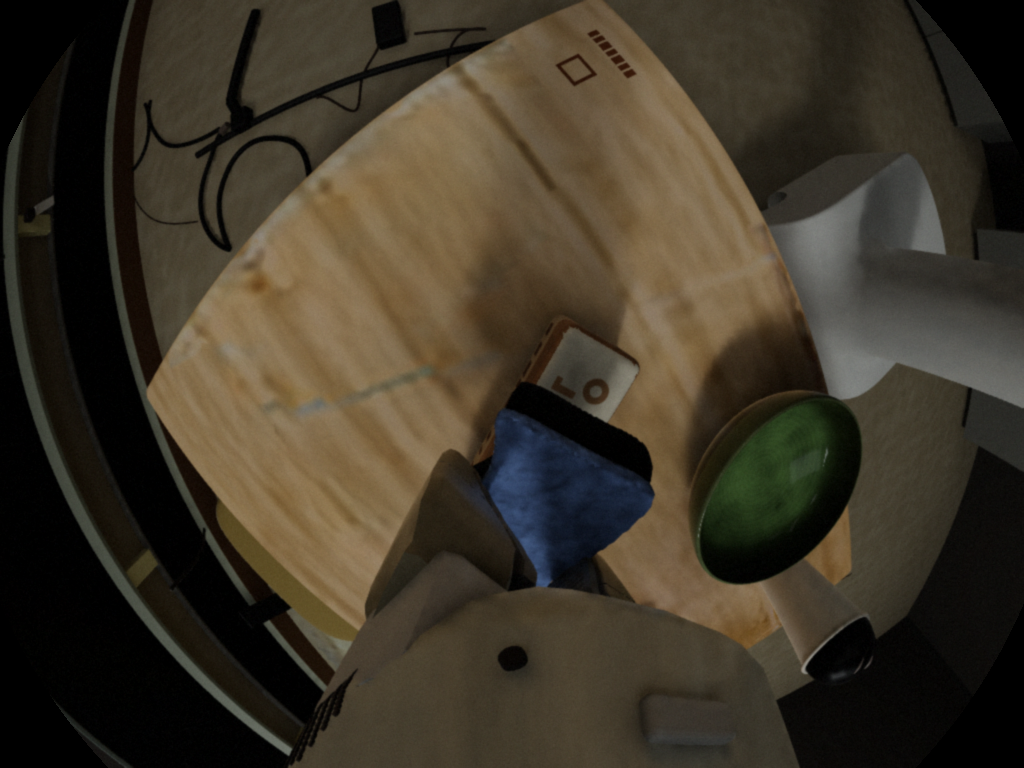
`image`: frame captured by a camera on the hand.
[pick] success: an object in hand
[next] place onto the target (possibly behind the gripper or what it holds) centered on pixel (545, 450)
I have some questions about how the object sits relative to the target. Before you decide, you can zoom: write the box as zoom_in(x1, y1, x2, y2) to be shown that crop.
zoom_in(330, 270, 760, 700)
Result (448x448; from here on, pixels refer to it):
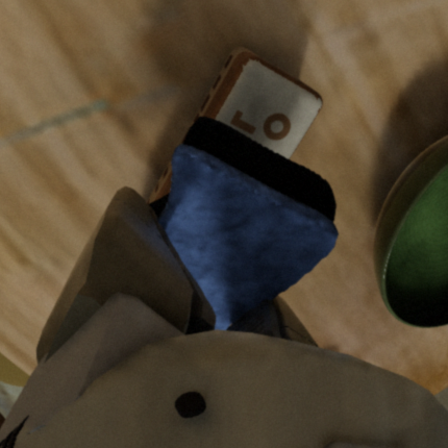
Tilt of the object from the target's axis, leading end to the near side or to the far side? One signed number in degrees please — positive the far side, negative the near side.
0
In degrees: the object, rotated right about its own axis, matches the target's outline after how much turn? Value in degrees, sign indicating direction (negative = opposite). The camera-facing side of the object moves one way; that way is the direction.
1
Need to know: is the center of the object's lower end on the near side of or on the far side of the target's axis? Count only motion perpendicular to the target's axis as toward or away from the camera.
near side
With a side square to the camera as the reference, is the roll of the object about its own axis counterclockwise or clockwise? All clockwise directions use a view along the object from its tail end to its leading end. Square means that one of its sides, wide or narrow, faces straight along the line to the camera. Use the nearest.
clockwise
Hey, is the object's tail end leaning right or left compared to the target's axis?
left
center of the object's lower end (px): (211, 222)
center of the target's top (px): (224, 188)
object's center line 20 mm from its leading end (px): (202, 245)
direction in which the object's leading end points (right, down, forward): [0.26, -0.33, 0.91]
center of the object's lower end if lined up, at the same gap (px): (231, 222)
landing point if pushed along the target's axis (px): (207, 188)
